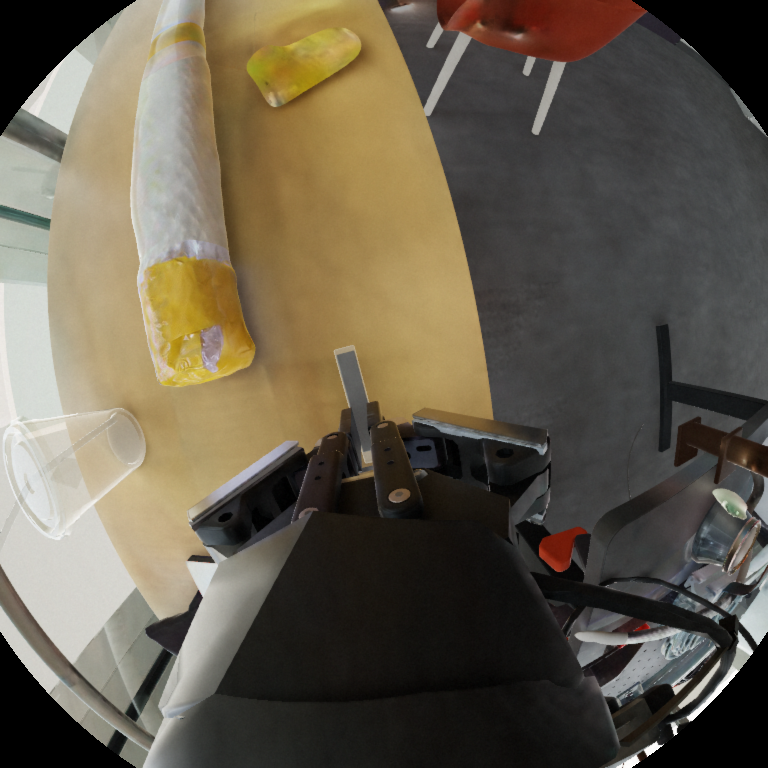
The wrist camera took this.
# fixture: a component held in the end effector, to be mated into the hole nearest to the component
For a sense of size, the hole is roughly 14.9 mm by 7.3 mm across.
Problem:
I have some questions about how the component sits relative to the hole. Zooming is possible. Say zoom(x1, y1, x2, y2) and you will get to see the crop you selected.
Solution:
zoom(330, 380, 440, 490)
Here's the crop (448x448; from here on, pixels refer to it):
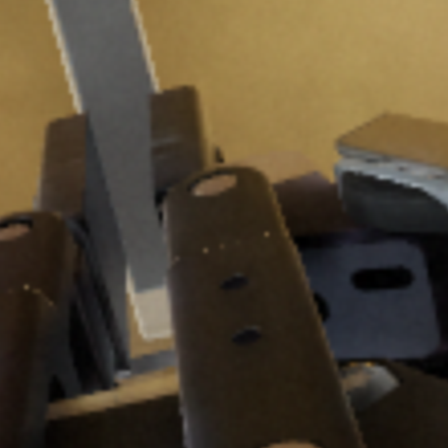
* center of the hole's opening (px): (164, 359)
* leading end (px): (182, 328)
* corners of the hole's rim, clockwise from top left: (117, 361), (212, 337), (214, 356), (115, 381)
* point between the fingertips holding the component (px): (138, 171)
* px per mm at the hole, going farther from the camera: 2.5
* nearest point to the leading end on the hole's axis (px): (157, 337)
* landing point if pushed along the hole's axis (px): (188, 350)

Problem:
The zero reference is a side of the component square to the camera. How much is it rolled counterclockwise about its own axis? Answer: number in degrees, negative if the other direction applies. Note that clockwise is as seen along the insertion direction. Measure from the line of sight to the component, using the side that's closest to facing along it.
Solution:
-6

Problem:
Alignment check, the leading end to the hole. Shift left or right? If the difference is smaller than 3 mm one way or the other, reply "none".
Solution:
left

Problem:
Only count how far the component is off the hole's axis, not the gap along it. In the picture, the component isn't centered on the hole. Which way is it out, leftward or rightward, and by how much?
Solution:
Rightward, 3.8 mm

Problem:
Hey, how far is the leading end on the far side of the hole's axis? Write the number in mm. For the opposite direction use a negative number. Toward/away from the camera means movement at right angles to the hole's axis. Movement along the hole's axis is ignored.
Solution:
+0.5
